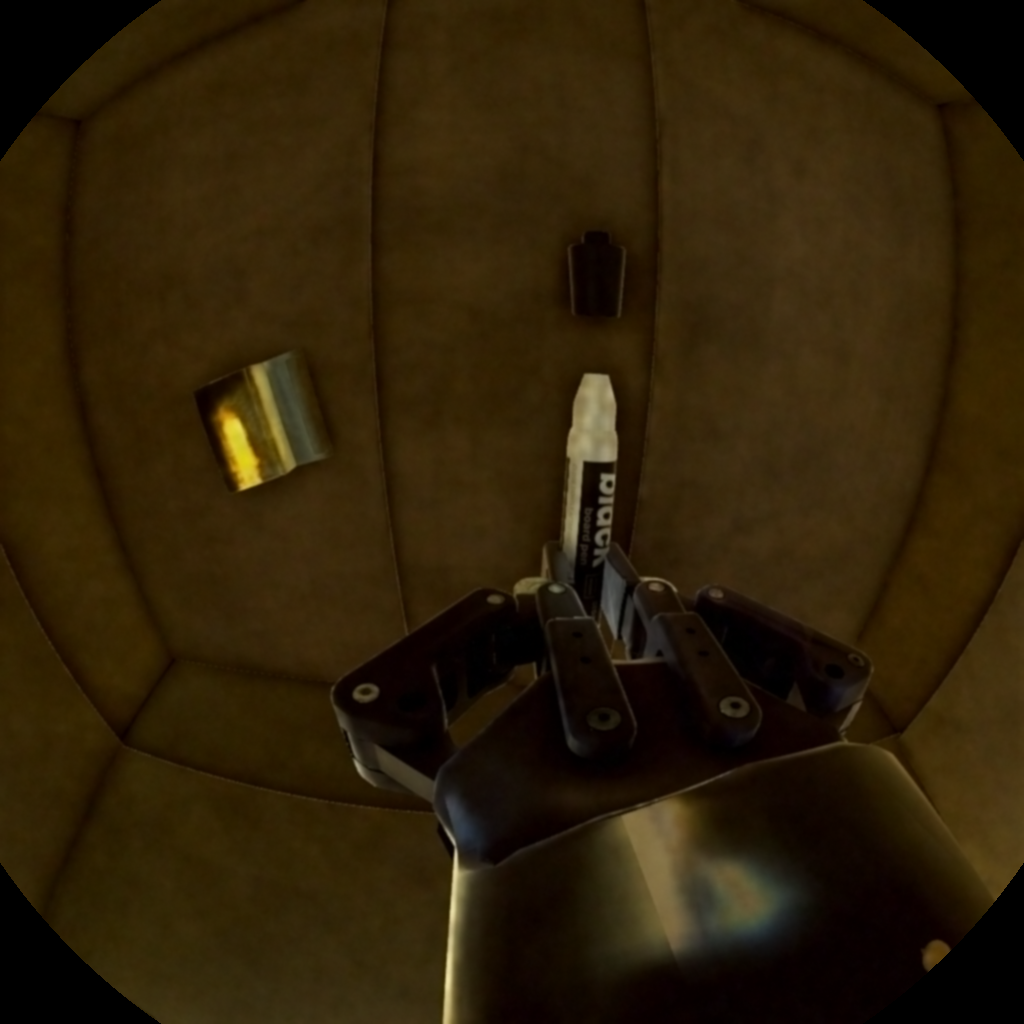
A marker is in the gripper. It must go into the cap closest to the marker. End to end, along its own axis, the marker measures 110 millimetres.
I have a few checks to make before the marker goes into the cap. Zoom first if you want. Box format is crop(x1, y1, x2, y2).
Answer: crop(480, 260, 700, 480)
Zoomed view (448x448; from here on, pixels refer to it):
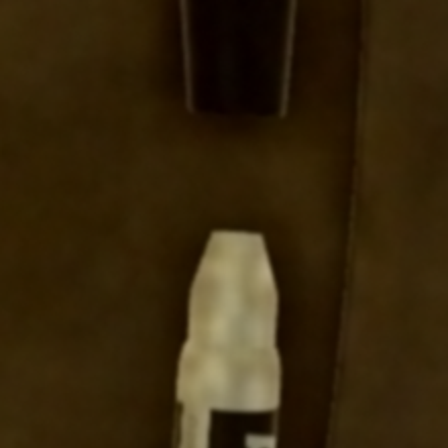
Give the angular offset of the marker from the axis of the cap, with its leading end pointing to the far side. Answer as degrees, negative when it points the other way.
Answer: 10
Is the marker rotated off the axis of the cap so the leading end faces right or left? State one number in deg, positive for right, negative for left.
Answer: 0
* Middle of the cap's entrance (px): (236, 112)
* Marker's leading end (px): (236, 233)
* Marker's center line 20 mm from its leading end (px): (230, 352)
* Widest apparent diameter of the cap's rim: 92 px
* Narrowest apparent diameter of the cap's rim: 1 px
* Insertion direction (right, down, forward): [-0.01, -0.90, -0.44]
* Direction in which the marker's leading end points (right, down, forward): [0.03, -0.96, -0.29]
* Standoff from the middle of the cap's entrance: 20 mm
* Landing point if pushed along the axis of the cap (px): (240, 112)
